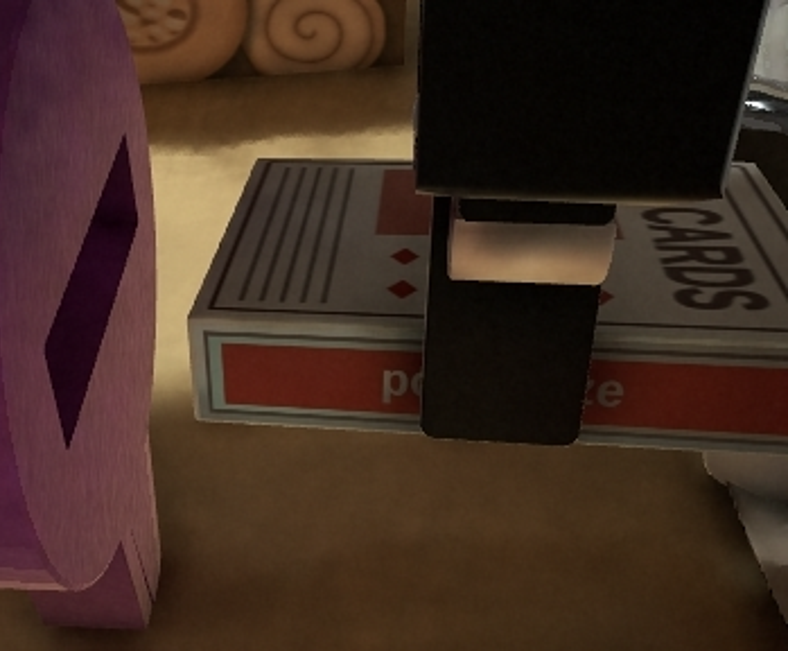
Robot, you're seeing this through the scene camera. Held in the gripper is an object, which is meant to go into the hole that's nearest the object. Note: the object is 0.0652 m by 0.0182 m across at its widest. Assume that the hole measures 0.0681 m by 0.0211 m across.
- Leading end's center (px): (229, 272)
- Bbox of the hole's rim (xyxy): [43, 130, 138, 453]
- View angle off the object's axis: 79 degrees
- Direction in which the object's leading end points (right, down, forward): [-0.98, -0.04, 0.20]
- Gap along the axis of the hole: 23.1 mm
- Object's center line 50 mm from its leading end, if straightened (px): (527, 270)
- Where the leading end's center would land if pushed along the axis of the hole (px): (99, 273)
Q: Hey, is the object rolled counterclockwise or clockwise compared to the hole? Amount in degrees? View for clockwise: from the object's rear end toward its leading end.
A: Clockwise, 8 degrees
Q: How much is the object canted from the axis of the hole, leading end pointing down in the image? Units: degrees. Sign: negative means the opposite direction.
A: -2
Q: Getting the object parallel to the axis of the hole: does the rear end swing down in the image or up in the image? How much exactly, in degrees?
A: Up, 2 degrees
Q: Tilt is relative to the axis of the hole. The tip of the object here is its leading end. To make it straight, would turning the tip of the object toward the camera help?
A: Yes
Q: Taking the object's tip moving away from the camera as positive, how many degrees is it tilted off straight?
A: 4°
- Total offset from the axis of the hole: 0.3 mm
